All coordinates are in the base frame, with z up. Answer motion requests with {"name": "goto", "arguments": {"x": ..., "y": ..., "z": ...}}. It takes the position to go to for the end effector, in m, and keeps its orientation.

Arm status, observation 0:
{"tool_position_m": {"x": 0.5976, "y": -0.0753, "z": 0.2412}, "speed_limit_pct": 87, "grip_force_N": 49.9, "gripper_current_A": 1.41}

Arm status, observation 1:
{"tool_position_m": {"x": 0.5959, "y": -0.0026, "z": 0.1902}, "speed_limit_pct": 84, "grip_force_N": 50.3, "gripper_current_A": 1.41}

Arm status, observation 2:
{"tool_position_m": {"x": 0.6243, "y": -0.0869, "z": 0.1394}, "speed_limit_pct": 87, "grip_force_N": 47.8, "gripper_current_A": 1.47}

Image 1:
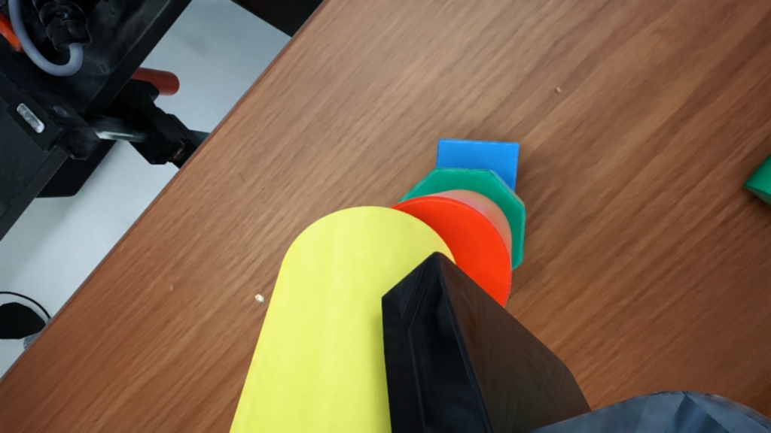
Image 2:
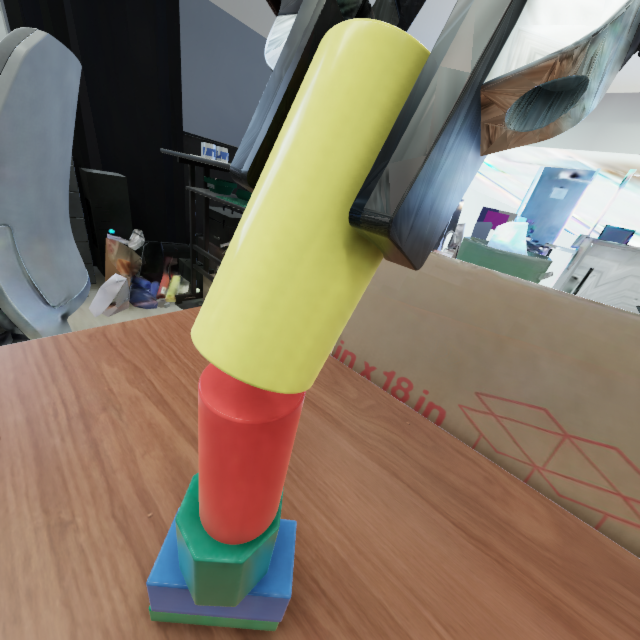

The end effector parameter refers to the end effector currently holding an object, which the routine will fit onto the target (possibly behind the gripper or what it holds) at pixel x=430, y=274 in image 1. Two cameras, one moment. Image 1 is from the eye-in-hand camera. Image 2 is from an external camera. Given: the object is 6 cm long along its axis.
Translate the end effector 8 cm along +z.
{"name": "goto", "arguments": {"x": 0.6243, "y": -0.0869, "z": 0.2194}}
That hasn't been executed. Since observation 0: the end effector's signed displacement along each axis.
{"x": 0.0267, "y": -0.0116, "z": -0.1018}
